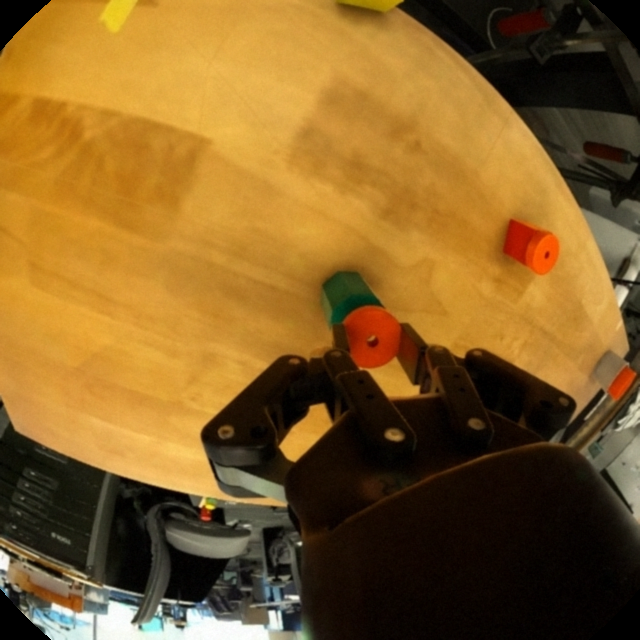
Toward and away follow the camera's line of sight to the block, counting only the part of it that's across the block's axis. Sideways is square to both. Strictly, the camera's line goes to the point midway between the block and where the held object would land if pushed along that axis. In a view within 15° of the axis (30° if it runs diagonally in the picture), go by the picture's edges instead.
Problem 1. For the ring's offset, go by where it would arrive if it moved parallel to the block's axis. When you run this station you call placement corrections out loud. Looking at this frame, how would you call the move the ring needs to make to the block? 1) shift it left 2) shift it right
1
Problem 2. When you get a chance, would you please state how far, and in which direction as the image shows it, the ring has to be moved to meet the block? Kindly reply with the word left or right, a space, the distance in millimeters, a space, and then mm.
left 2 mm
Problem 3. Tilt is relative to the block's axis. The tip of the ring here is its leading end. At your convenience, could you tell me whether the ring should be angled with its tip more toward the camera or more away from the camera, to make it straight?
Toward
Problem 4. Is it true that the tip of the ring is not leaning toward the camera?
Yes
